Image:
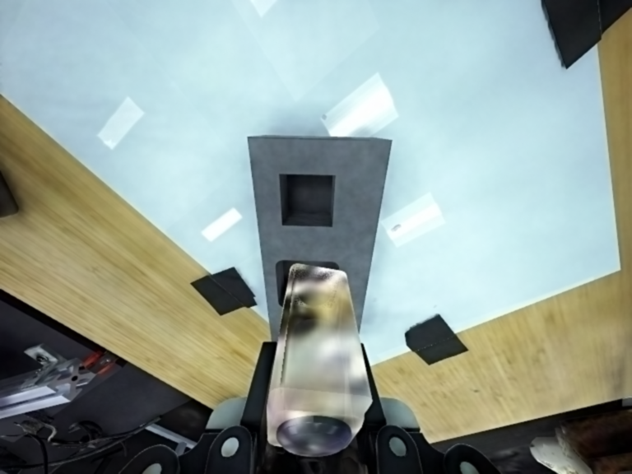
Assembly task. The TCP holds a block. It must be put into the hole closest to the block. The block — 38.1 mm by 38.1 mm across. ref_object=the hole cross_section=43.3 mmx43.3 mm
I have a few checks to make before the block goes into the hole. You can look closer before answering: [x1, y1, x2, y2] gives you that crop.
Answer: [190, 204, 460, 474]
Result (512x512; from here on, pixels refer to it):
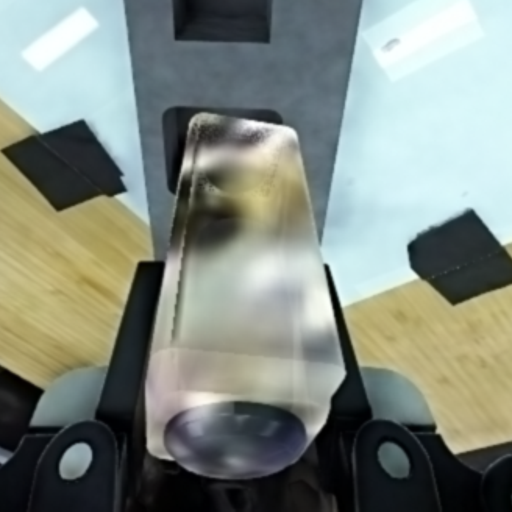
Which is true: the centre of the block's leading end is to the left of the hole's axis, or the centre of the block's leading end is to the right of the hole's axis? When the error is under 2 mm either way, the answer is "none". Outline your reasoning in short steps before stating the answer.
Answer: Leading end at (235, 158), hole at (222, 155)
Gap along the axis ≈ 2.5 mm
Pushed straight in, it lands at (236, 154)
Its miss has a component of 13.8 px right
Scale that way ≈ 2.66 px/mm
Offset = 13.8 / 2.66 = 5.2 mm
=> right
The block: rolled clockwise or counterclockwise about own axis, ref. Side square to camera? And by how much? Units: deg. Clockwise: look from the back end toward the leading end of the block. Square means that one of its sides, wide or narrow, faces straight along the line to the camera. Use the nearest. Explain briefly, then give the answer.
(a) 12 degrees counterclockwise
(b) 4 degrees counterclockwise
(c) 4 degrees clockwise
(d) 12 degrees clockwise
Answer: Across its leading end, its midline runs from (184, 150) to (285, 166)
Square to the camera, that would run from (184, 158) to (287, 158)
So it's rolled about 12° clockwise
=> d
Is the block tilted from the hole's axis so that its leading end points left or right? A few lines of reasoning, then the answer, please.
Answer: Leading end at (235, 158)
50 mm back along its center line: (235, 294)
If it were straight, that would be at (229, 290)
The difference has a component of 5.9 px right
At about 3.88 px/mm, that's 5.9 / 3.88 = 1.5 mm
Its back end leans asin(1.5 / 50) = 2° that way, so its leading end points left
=> left
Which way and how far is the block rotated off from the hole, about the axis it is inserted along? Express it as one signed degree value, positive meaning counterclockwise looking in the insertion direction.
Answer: -11°
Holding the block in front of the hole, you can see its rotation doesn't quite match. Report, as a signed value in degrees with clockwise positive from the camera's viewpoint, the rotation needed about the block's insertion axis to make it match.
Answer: -11 degrees
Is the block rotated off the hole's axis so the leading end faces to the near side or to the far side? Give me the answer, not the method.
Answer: near side
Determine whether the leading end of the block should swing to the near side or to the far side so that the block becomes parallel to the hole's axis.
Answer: far side
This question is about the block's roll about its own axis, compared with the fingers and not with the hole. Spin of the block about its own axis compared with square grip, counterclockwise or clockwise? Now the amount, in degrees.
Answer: 10 degrees clockwise
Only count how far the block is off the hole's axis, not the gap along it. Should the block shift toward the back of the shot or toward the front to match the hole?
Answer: Toward the back
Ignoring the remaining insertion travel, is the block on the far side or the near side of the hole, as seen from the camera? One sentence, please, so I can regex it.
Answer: It is on the near side.
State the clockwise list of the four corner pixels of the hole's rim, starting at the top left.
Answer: (160, 105), (283, 109), (276, 199), (168, 196)
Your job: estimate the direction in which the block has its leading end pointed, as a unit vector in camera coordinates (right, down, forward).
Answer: [0.00, -0.49, 0.87]
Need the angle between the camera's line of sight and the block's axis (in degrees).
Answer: 43
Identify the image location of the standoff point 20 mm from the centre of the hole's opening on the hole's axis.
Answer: (218, 196)
